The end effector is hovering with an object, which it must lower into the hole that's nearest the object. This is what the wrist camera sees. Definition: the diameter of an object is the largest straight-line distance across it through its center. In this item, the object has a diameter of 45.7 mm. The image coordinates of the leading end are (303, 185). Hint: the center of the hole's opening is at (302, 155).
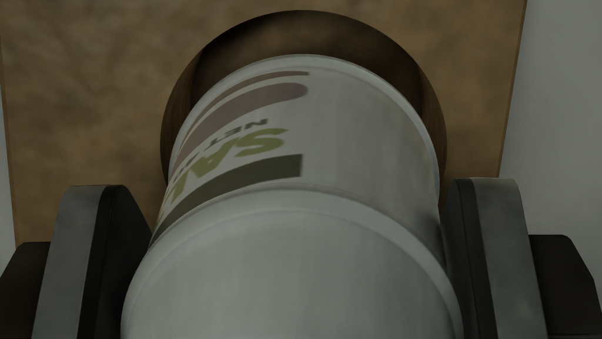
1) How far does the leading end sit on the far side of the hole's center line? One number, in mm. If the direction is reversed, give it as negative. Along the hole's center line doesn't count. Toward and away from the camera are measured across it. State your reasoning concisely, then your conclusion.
Leading end at (303, 185), hole at (302, 155)
Gap along the axis ≈ 3.1 mm
Pushed straight in, it lands at (303, 179)
Its miss has a component of 23.5 px further from the camera
Scale that way ≈ 5.39 px/mm
Offset = 23.5 / 5.39 = 4.4 mm
So: 4.4
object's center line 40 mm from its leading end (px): (293, 310)
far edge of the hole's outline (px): (294, 282)
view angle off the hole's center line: 19°
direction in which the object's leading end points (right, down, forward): [0.03, -0.35, 0.94]
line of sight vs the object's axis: 22°
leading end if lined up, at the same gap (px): (302, 161)
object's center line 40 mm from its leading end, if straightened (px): (296, 309)
